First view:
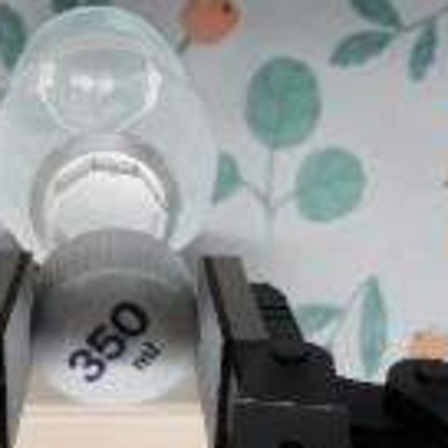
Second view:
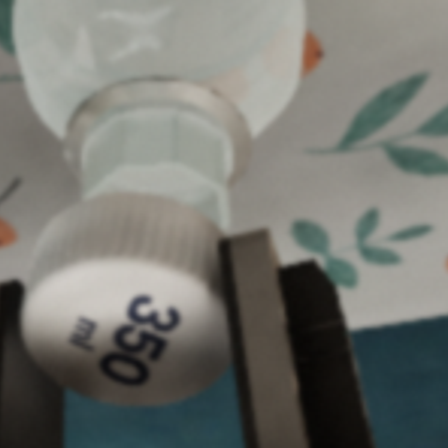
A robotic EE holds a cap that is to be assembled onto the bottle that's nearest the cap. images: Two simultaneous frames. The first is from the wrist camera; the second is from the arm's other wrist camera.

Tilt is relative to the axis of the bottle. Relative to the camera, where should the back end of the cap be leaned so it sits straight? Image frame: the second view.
Away from the camera
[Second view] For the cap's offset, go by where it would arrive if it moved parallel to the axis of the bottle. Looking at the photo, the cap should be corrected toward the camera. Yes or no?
No
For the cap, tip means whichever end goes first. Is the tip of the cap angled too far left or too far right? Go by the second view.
Too far right
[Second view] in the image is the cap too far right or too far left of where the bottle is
too far left
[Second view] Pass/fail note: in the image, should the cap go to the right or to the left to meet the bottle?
To the right
